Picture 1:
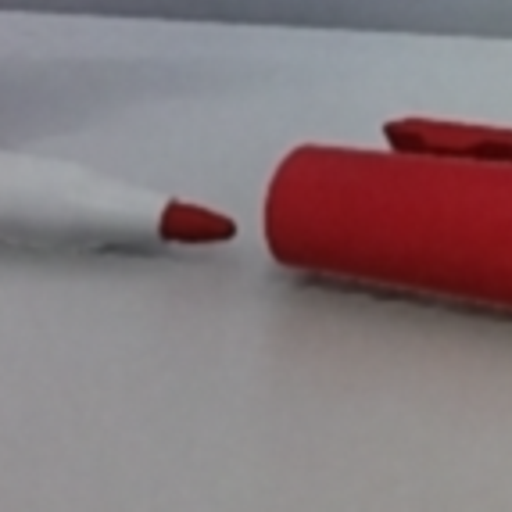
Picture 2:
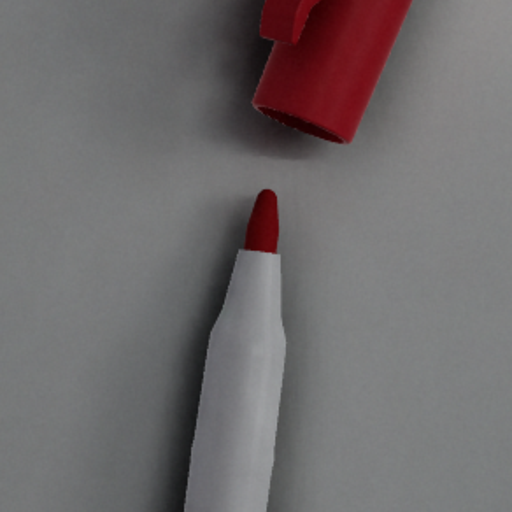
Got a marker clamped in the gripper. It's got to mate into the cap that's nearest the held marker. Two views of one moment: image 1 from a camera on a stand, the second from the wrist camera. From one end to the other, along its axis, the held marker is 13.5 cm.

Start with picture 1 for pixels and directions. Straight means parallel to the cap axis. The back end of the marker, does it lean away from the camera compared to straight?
No
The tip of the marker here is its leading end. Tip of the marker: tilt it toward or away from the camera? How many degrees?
Toward, 15°
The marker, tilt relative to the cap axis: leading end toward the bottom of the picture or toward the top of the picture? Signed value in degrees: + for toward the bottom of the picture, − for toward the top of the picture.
0
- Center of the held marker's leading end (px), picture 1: (235, 230)
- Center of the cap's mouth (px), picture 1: (298, 205)
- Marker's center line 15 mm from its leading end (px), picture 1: (88, 208)
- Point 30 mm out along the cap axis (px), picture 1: (50, 171)
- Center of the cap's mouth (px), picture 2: (300, 124)
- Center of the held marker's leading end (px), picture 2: (268, 188)
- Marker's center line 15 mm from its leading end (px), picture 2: (248, 333)
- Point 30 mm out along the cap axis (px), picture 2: (188, 400)
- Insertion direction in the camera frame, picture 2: [0.38, -0.93, -0.04]
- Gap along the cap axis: 7 mm
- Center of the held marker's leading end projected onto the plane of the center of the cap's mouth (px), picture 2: (293, 125)
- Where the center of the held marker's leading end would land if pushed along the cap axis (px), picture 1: (297, 239)
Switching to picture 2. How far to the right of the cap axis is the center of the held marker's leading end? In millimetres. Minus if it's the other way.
-1
